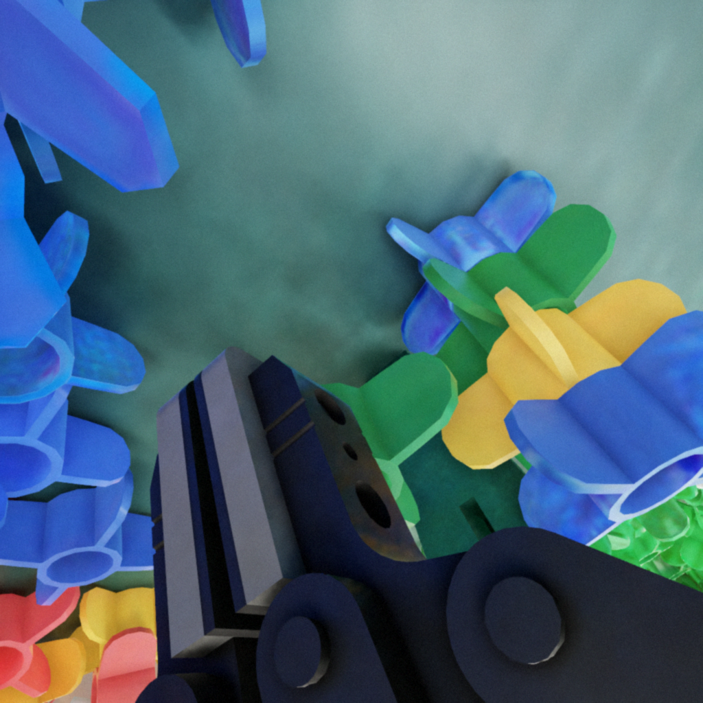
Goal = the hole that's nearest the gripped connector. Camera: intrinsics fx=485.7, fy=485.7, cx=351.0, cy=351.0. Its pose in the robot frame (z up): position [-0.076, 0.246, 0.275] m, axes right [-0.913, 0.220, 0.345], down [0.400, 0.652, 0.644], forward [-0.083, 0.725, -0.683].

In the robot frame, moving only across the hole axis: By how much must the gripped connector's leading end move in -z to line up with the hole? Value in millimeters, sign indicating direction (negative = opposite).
-11.0

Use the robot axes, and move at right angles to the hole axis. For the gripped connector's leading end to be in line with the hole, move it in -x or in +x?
-x

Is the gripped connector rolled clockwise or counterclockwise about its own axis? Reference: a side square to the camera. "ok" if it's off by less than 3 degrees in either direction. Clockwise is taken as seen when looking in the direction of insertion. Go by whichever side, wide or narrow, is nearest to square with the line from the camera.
Clockwise

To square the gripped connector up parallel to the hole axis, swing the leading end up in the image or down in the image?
Up

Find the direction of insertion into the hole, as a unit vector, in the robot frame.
[-0.39, 0.92, 0.00]

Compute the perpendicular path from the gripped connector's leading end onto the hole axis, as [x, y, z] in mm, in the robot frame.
[-6.9, -3.0, 11.0]

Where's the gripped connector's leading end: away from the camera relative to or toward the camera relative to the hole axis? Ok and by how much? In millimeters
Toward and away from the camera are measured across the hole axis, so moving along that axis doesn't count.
Away, 13.3 mm

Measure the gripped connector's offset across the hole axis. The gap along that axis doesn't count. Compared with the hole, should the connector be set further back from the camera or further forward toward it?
Further forward

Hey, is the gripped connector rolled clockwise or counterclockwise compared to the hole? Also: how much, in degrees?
Clockwise, 1 degree

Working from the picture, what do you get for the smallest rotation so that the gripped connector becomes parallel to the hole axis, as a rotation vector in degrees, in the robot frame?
[-6, -2, 0]
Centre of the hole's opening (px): (488, 539)
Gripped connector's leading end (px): (409, 501)
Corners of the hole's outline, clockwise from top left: (458, 506), (473, 496), (523, 576), (506, 587)
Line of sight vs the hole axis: 22 degrees
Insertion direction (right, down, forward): [0.56, 0.44, 0.70]

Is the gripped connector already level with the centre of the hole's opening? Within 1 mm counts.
No
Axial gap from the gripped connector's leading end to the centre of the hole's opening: 17.8 mm
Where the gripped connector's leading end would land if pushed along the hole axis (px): (442, 516)
